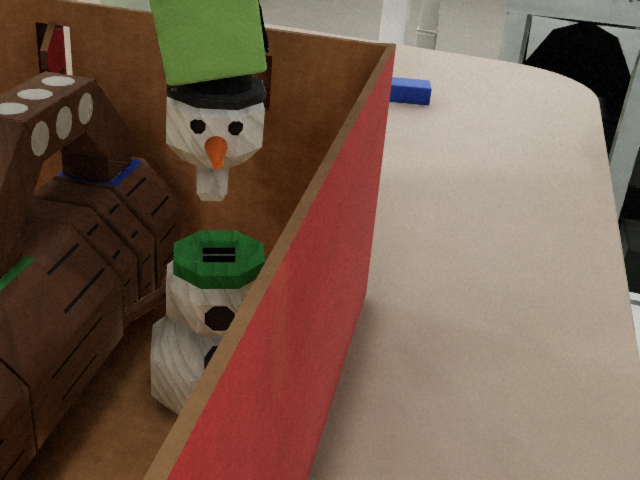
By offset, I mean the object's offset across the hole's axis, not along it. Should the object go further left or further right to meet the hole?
right
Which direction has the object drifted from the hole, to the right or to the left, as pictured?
It has drifted to the left.
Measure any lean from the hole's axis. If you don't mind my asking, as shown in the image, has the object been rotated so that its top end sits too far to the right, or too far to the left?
Its top end sits 2° too far to the right.
